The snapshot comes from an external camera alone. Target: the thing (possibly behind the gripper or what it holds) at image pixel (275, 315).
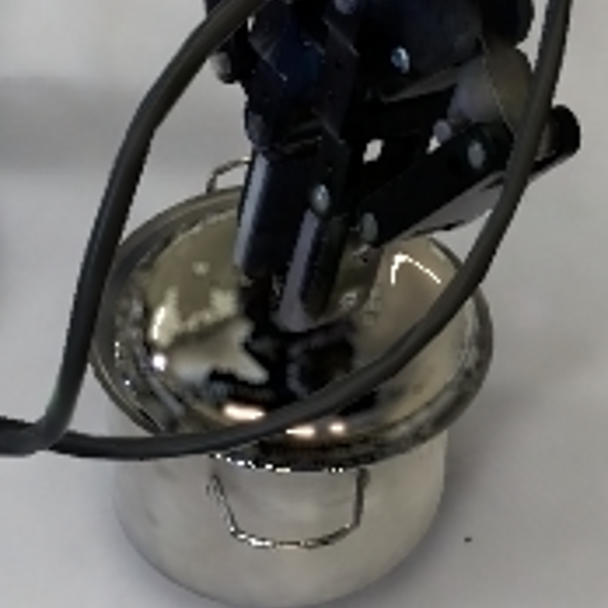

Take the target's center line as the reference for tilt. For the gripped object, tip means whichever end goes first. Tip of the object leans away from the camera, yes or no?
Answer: No

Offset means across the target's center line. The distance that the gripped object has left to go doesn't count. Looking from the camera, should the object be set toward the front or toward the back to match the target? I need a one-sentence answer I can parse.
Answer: It should be set toward the back.

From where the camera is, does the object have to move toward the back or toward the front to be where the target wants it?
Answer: back

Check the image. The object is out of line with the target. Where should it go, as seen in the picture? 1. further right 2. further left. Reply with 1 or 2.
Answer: 2

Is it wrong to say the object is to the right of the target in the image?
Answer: No

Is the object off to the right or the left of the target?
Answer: It's off to the right.

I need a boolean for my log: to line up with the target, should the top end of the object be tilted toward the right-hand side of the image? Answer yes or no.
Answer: no

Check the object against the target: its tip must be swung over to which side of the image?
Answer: Right
